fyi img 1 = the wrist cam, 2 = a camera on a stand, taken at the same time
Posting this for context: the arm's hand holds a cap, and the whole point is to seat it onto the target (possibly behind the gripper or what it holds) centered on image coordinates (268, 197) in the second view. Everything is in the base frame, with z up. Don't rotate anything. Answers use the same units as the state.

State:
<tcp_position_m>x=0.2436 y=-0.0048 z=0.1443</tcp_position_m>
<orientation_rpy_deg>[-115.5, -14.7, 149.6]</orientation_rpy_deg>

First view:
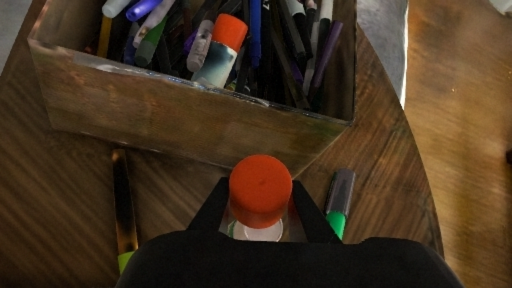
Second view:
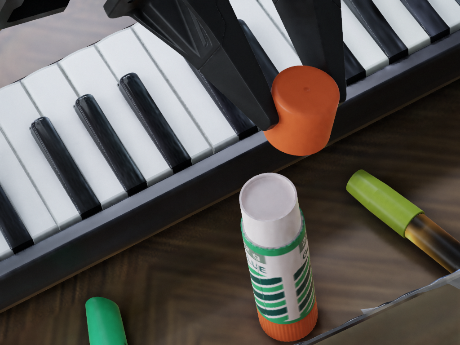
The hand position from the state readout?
x=0.2436 y=-0.0048 z=0.1443
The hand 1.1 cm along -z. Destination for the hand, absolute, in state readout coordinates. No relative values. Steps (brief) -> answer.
Now at x=0.2436 y=-0.0048 z=0.1443
Move by x=0.0000 y=0.0000 z=-0.0110
x: 0.2436 + 0.0000 = 0.2436
y: -0.0048 + 0.0000 = -0.0048
z: 0.1443 - 0.0110 = 0.1333
Answer: x=0.2436 y=-0.0048 z=0.1333
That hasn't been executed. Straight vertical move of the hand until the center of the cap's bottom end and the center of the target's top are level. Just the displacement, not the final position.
x=0.0000 y=0.0000 z=-0.0371
